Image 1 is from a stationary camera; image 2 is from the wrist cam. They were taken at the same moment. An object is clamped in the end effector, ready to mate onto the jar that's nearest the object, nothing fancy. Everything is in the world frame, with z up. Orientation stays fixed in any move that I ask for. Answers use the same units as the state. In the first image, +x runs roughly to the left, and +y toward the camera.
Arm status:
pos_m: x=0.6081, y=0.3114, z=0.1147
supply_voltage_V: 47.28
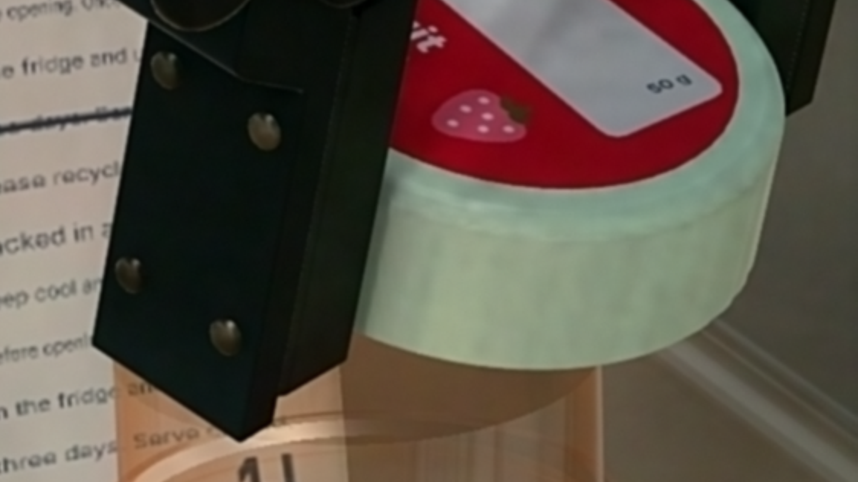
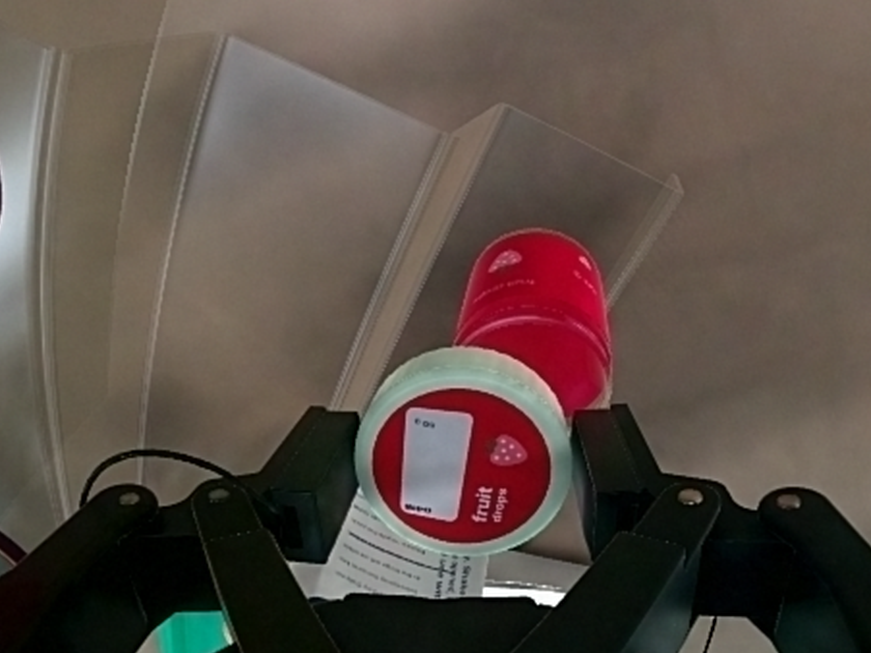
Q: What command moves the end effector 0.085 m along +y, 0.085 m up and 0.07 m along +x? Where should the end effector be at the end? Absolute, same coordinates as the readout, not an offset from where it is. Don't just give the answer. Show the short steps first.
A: Now at x=0.6081, y=0.3114, z=0.1147
Move by x=0.0700, y=0.0850, z=0.0850
x: 0.6081 + 0.0700 = 0.6781
y: 0.3114 + 0.0850 = 0.3964
z: 0.1147 + 0.0850 = 0.1997
Answer: x=0.6781, y=0.3964, z=0.1997
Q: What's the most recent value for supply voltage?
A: 47.28 V
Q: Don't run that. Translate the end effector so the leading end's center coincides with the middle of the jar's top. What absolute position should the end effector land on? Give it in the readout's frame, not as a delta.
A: x=0.6193, y=0.3237, z=0.1038
